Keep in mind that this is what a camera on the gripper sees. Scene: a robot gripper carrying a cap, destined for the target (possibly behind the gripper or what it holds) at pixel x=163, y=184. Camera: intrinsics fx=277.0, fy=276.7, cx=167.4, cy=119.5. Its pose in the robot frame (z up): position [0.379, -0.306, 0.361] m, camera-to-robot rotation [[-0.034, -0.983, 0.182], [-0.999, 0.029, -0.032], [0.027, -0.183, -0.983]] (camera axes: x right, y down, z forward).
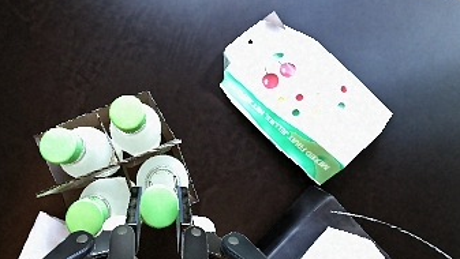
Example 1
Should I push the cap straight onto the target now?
Not yet. Move the cap 3.0 mm right and 12.2 mm up in the image. Then guide it straight on.
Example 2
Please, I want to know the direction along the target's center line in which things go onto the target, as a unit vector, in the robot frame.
[0.00, 0.00, -1.00]
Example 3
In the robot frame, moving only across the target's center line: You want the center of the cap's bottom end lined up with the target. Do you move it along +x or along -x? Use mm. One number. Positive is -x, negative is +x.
-12.1
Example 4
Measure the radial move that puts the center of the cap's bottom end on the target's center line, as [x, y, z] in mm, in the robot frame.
[12.1, -3.4, 0.0]
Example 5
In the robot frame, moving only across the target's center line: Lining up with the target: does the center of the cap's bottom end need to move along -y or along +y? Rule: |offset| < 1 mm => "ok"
-y
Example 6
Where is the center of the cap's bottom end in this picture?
[159, 203]
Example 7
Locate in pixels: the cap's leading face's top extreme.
[159, 184]
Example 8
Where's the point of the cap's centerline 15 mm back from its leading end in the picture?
[159, 206]
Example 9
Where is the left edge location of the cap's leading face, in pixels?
[140, 203]
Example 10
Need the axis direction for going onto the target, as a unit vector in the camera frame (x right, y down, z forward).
[-0.03, 0.18, 0.98]
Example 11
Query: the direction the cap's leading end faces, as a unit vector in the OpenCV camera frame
[-0.03, 0.20, 0.98]
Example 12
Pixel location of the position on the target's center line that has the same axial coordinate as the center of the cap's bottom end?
[163, 185]
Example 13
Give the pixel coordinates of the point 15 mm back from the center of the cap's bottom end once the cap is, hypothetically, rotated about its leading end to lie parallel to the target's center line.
[159, 206]
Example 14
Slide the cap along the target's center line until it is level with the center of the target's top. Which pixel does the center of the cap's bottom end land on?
[159, 203]
